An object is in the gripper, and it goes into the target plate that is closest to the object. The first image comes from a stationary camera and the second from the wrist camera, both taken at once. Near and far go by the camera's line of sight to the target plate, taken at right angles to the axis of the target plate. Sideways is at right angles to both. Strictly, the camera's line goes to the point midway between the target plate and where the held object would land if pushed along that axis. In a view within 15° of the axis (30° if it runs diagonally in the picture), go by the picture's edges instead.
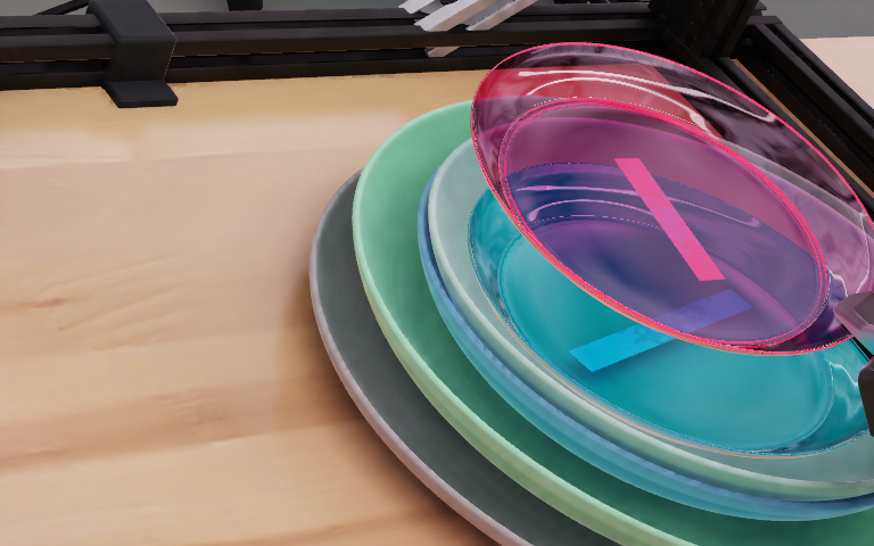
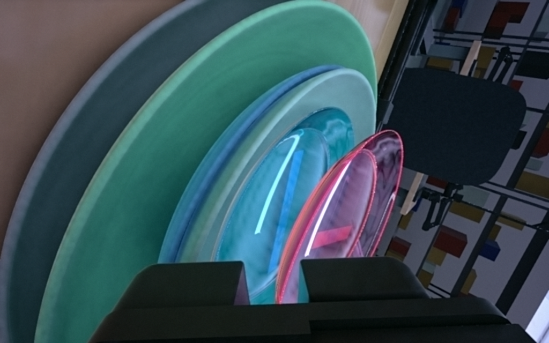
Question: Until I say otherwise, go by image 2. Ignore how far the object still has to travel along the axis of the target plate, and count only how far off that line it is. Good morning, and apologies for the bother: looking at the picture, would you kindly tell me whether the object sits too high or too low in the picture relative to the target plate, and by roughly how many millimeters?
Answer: Too high, by 8.8 mm
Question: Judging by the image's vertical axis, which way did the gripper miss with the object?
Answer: Up
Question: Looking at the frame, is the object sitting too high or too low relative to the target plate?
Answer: Too high
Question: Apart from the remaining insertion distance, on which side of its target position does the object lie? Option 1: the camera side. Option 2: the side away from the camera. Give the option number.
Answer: 2
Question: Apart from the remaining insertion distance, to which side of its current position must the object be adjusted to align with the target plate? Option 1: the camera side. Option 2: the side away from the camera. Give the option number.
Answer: 1
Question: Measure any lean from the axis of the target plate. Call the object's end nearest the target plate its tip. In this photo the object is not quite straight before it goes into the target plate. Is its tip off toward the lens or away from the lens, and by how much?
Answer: Away from the lens, 5°
